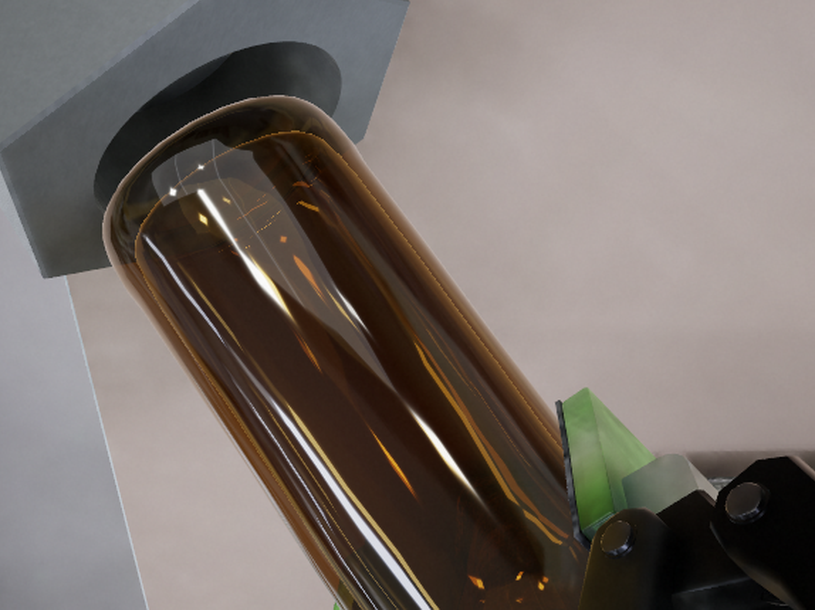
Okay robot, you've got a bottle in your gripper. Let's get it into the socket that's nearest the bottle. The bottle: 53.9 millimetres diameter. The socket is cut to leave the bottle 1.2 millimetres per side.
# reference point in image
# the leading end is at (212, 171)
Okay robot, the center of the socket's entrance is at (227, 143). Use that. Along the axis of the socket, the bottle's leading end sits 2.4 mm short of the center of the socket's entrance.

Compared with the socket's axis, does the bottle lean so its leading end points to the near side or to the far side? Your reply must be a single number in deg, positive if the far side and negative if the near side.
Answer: -2.3
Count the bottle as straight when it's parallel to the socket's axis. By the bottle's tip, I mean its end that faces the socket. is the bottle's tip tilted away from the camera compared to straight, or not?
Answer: no
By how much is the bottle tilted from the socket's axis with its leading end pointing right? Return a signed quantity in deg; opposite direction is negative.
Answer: -0.9
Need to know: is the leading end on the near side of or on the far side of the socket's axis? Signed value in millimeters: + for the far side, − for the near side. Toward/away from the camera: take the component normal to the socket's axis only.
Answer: +2.4
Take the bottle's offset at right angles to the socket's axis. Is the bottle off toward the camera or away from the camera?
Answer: away from the camera
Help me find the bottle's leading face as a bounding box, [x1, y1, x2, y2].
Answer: [100, 90, 310, 243]
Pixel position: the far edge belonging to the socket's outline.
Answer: (258, 191)
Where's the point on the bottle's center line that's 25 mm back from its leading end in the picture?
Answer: (280, 266)
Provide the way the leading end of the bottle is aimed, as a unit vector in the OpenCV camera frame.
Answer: [-0.59, -0.79, 0.16]
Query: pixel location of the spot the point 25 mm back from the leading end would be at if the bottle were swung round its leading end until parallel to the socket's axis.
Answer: (277, 265)
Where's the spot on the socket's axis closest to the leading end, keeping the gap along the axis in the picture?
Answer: (233, 152)
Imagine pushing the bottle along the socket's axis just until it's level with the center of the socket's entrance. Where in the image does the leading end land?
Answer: (206, 163)
